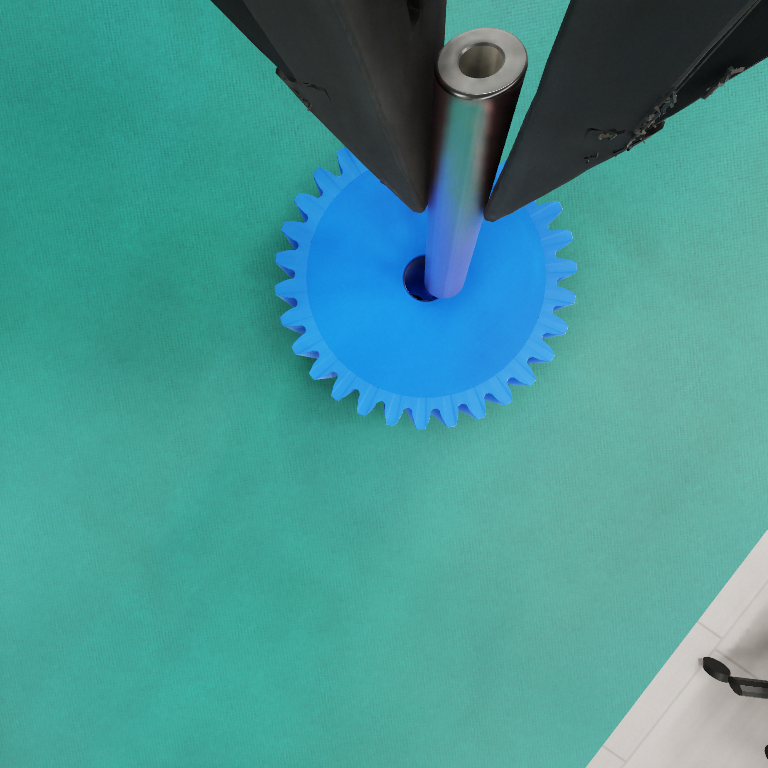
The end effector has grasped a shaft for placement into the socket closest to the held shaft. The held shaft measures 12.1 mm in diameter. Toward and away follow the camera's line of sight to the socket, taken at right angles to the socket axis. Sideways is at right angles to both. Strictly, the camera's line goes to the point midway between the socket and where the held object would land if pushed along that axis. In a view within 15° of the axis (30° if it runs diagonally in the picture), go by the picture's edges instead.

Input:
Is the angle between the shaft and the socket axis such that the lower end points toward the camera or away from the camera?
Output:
Toward

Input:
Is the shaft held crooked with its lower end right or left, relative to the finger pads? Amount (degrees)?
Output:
0°

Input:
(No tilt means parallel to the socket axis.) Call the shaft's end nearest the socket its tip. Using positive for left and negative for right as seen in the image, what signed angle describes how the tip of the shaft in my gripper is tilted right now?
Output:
-12°

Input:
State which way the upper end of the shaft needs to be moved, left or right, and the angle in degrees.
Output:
Right, 12 degrees

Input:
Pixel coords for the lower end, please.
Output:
(444, 281)

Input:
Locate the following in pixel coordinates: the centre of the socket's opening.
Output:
(426, 278)

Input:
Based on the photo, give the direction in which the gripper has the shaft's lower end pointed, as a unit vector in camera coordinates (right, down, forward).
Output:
[0.11, 0.20, 0.97]

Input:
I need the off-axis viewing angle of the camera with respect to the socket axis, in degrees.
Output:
19

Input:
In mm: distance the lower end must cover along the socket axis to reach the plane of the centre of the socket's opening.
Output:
3.0 mm

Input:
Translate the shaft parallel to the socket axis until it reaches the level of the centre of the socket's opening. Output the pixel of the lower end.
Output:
(442, 284)

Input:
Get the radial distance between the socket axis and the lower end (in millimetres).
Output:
5.4
